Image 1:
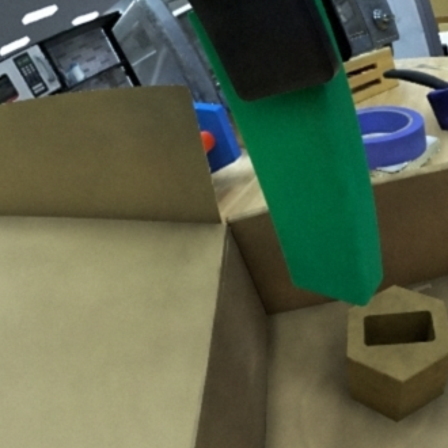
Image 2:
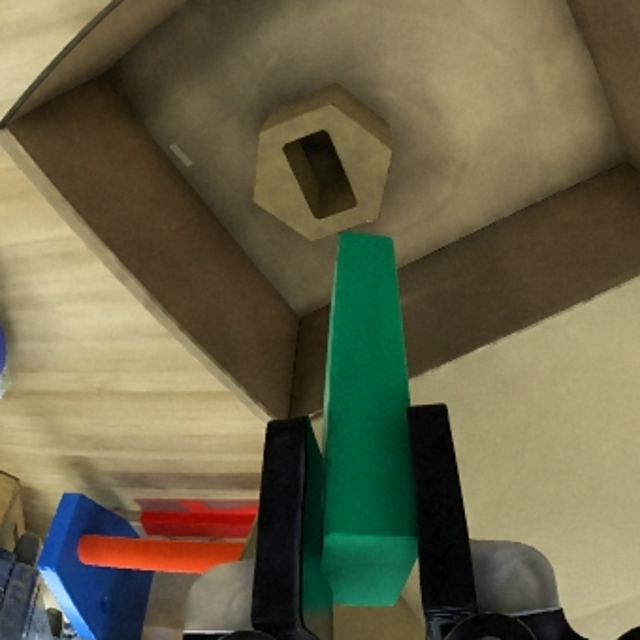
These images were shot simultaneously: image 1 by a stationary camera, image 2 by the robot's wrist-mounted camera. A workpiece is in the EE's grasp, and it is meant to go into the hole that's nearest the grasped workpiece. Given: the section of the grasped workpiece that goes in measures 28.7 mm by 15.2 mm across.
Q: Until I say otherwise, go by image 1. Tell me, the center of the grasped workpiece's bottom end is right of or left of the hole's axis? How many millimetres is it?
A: 22 mm left
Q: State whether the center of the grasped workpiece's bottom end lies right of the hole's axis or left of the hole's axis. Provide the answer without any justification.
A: left
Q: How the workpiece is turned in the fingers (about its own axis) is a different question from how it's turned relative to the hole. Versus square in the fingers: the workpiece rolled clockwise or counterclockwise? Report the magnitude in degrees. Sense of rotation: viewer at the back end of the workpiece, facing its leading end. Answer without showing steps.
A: 14.6° clockwise
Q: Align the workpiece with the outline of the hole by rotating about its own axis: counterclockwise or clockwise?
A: counterclockwise
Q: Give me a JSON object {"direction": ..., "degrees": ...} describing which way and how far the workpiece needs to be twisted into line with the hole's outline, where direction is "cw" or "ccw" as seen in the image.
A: {"direction": "ccw", "degrees": 28.2}
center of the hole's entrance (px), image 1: (398,328)
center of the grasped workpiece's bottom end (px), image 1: (337,281)
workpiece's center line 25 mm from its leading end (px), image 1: (323,217)
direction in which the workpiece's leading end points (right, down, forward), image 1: [0.40, 0.73, 0.56]
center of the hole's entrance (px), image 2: (320,176)
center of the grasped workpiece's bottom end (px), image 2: (360,276)
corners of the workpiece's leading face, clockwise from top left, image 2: (339,230), (394,236), (379,318), (329,313)
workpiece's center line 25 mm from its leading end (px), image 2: (360,331)
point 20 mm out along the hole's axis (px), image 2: (316,200)
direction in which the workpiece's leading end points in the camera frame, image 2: [-0.05, -0.64, 0.77]
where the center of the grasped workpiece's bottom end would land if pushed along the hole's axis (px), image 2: (360,224)
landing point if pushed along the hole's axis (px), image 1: (347,343)
